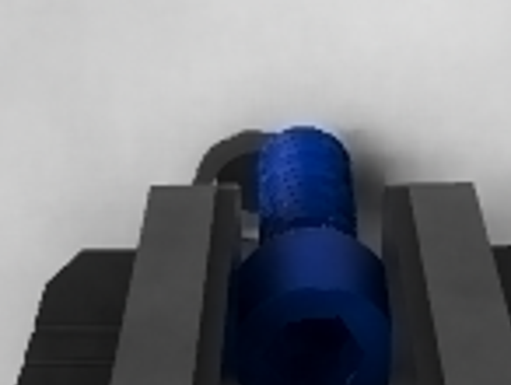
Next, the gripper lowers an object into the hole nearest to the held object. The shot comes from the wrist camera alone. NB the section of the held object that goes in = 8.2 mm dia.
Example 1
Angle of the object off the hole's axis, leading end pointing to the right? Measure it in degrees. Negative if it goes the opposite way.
-1

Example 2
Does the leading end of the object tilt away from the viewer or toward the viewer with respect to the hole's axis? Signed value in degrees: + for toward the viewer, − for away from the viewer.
+16

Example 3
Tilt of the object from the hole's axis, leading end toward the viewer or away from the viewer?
Toward

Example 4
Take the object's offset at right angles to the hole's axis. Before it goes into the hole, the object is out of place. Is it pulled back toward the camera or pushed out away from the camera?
Pulled back

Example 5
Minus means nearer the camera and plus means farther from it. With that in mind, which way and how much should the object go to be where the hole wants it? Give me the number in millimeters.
+4.5 mm
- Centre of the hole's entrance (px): (258, 197)
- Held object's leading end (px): (304, 163)
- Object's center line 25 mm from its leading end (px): (313, 332)
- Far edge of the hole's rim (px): (257, 242)
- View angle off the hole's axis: 17°
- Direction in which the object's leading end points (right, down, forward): [-0.04, -0.51, 0.86]
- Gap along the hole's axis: 4.2 mm
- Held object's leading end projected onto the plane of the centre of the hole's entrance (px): (304, 151)
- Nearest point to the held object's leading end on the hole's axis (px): (257, 210)
